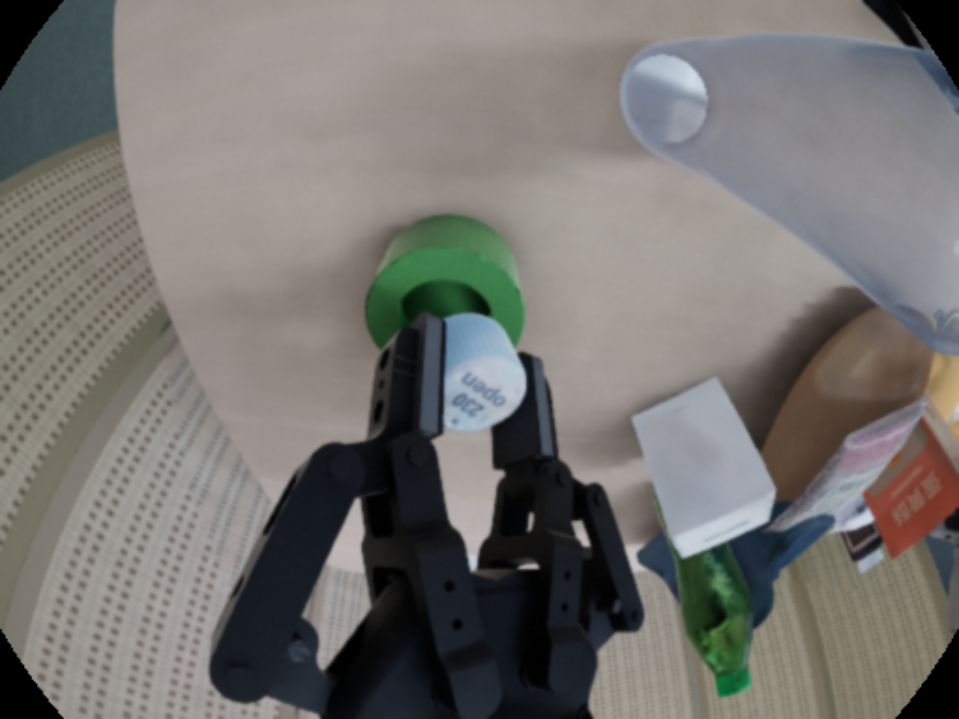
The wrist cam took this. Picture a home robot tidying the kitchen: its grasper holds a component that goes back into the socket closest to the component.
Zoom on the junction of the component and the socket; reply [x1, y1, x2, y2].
[320, 250, 550, 480]
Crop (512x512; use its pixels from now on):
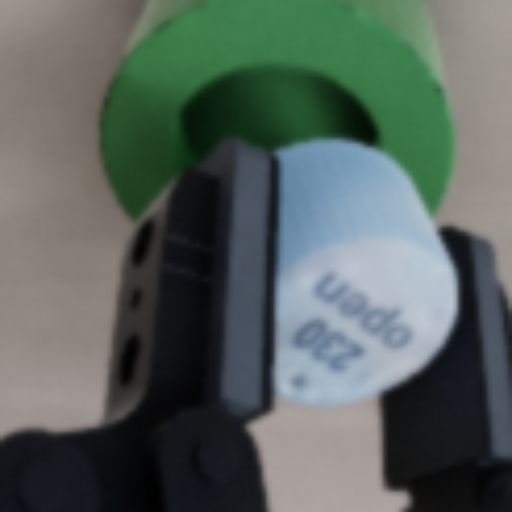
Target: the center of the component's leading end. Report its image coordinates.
(313, 230)
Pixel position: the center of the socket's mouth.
(275, 159)
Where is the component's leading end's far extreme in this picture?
(307, 310)
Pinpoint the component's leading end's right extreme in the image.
(415, 221)
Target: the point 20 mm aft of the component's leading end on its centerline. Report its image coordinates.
(347, 317)
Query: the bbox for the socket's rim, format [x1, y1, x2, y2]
[168, 64, 383, 242]
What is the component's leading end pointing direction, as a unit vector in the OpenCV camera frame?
[-0.27, -0.61, 0.74]
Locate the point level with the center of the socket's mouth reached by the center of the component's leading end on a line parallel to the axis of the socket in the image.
(316, 151)
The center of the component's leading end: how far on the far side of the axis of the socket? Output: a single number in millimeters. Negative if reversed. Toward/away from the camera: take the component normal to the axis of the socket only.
-2
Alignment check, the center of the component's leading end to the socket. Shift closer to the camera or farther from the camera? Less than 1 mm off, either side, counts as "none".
Farther
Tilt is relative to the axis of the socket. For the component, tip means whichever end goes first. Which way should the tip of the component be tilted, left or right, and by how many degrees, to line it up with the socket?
Right, 15 degrees
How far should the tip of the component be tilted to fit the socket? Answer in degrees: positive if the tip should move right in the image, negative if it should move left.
+15°
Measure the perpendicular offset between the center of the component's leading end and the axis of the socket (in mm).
8 mm
